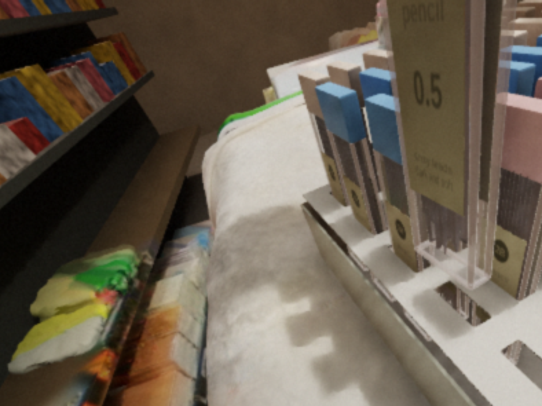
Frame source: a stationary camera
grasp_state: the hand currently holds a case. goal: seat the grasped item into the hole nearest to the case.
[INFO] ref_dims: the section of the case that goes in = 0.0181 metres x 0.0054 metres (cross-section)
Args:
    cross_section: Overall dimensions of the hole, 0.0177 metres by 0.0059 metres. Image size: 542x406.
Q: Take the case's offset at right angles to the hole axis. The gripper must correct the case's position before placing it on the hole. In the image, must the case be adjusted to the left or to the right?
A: To the right
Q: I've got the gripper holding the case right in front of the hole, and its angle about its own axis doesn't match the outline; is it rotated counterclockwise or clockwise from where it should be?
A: It's rotated 3° counterclockwise from where it should be.
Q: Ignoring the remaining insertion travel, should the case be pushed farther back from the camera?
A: Yes.
